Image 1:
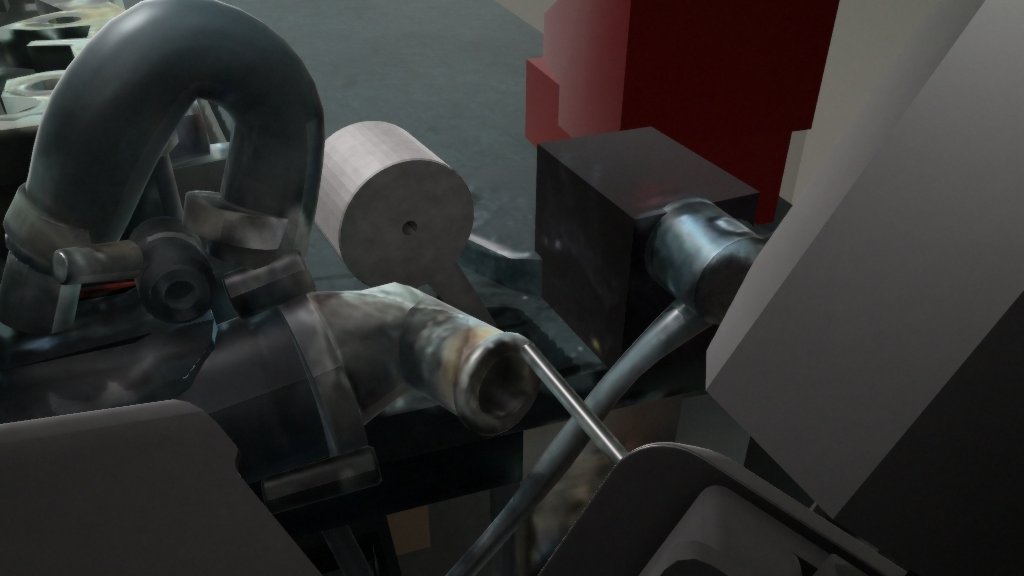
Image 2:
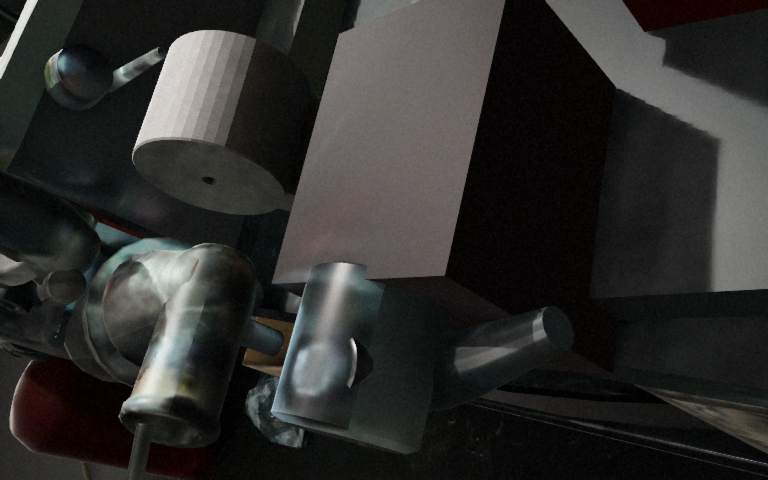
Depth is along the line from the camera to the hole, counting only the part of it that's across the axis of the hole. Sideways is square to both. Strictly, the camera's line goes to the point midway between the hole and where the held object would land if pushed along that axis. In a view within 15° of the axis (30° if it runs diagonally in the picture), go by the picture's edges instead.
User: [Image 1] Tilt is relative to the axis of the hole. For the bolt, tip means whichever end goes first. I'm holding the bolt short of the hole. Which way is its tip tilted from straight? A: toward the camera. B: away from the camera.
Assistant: A
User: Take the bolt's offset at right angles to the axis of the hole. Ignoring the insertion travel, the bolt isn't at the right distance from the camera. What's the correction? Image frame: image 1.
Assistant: Bring it closer to the camera.
